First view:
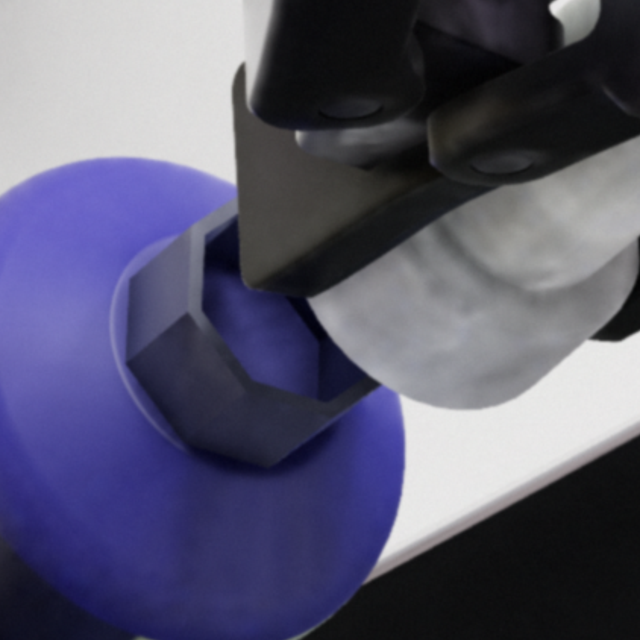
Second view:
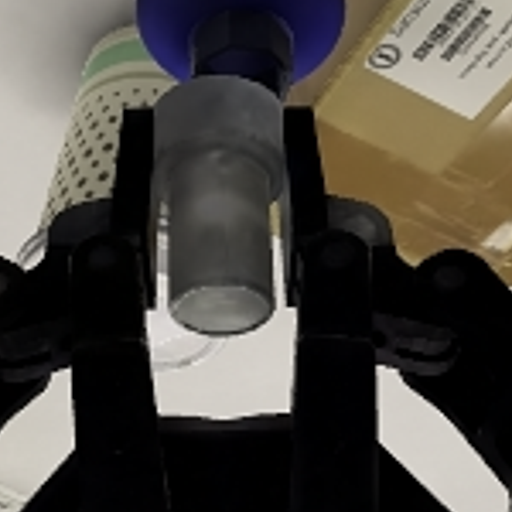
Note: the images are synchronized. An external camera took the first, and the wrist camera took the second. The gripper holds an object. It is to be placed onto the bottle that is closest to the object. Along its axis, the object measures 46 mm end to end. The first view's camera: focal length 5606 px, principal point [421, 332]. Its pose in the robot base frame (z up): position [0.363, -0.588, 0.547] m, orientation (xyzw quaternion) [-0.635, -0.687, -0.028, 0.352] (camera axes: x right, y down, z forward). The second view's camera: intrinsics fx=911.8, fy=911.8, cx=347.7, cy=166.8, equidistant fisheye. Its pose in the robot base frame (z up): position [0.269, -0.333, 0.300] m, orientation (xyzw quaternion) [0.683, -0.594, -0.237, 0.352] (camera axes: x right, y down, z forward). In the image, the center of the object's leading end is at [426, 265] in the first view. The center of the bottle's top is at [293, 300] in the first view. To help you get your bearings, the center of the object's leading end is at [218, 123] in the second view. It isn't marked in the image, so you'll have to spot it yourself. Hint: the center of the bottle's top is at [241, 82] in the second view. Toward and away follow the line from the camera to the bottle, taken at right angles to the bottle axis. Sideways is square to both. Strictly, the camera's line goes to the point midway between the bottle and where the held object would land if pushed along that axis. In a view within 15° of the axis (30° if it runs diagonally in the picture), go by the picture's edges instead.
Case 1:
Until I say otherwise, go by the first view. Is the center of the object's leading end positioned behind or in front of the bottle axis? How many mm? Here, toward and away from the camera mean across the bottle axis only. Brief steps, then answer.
The first view: leading end at [426, 265], bottle at [293, 300]
The second view: leading end at [218, 123], bottle at [241, 82]
Let g be the gap along the axis, d the offset away from the first view's camera, and s the offset downward in the first view
s ≈ 5.2 mm
In the first view it looks 11.3 mm out along the axis: 0.65 g + 0.76 d - 0.01 s = 11.3
In the second view it looks -5.0 mm across the axis (right is positive): -0.79 d - 0.61 s = -5.0
Solving: g = 14.8 mm, d = 2.3 mm
Answer: behind, 2.3 mm
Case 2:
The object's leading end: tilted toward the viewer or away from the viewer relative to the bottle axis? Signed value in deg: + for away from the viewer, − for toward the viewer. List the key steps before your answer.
If it were straight, the object would be seen about 42° from end-on
It's seen about 41° from end-on
Its back end leans 42 - 41 = 1° toward the viewer, so its leading end points away from the viewer
Answer: 1
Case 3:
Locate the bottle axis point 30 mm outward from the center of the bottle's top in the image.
[464, 159]
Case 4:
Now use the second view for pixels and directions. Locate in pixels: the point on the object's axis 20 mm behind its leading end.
[219, 198]
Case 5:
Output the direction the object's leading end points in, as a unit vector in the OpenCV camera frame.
[-0.10, -0.76, 0.64]
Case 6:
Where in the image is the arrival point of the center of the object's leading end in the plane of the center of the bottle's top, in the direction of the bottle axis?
[218, 74]
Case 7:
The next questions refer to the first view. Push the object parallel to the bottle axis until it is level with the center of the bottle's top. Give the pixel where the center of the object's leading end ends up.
[343, 332]
